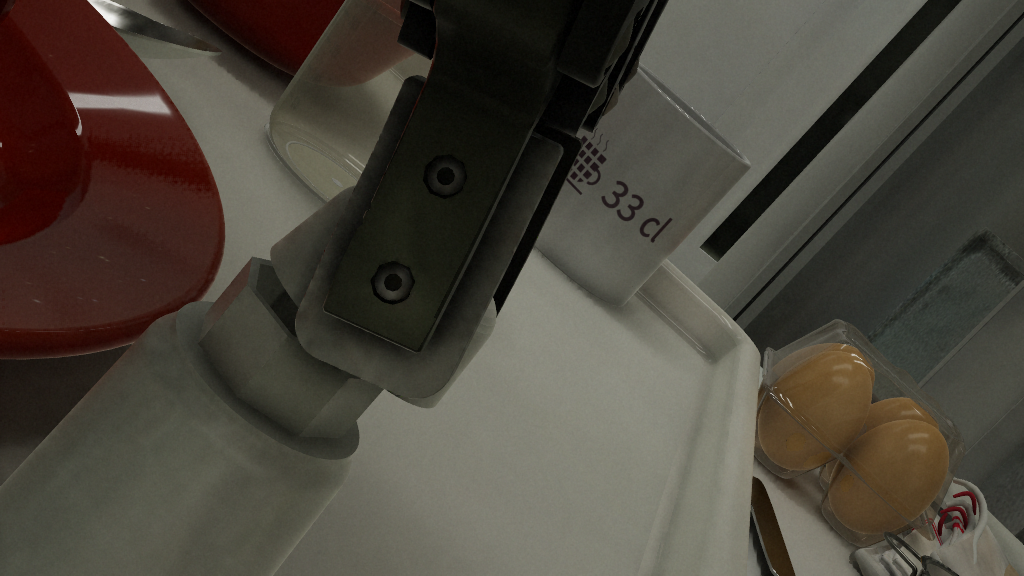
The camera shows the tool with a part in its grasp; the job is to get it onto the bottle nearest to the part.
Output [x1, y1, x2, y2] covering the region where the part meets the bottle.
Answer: [220, 250, 520, 550]
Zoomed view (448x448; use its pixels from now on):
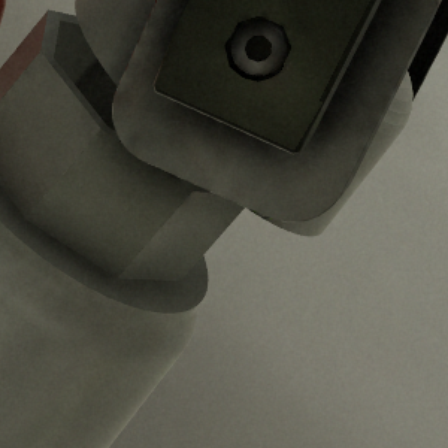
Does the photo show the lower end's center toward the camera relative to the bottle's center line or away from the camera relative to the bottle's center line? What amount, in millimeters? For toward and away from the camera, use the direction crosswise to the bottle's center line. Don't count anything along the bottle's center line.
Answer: 0 mm
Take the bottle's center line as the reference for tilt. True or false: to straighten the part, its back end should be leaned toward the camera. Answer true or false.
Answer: true
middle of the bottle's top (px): (150, 103)
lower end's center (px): (203, 111)
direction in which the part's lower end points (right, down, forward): [-0.70, 0.69, 0.16]
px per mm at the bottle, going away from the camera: 3.6
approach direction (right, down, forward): [-0.64, 0.73, 0.24]
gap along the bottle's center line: 3 mm
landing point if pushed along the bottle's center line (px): (185, 132)
